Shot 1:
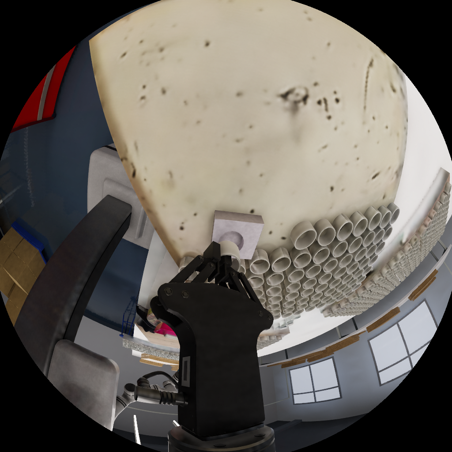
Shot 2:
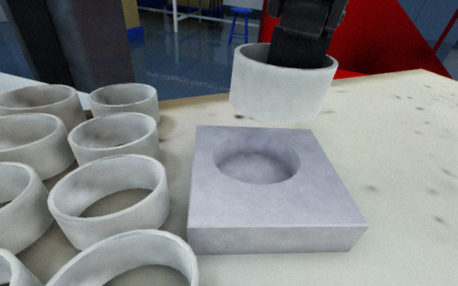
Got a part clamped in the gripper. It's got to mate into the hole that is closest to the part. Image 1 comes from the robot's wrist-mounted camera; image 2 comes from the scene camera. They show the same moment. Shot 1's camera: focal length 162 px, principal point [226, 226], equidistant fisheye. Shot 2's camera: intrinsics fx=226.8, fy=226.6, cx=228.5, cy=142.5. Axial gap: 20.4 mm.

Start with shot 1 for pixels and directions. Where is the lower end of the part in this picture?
[225, 253]

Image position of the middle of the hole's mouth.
[231, 243]

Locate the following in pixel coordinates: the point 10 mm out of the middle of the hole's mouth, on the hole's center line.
[231, 249]

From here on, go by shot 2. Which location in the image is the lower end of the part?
[274, 103]

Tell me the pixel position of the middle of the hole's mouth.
[257, 157]

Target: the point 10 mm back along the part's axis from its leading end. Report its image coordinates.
[280, 77]

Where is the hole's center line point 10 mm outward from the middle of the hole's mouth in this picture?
[261, 137]

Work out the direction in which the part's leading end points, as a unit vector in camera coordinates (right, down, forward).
[-0.10, 0.79, 0.61]

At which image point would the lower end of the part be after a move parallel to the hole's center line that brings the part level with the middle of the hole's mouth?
[264, 145]

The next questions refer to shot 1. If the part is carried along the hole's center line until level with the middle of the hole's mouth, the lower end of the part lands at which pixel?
[225, 239]

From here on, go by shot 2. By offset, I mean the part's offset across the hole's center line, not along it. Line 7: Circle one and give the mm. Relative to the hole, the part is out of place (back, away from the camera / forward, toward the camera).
Back, away from the camera, 8 mm

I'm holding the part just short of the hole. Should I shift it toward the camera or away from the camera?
I should shift it toward the camera.
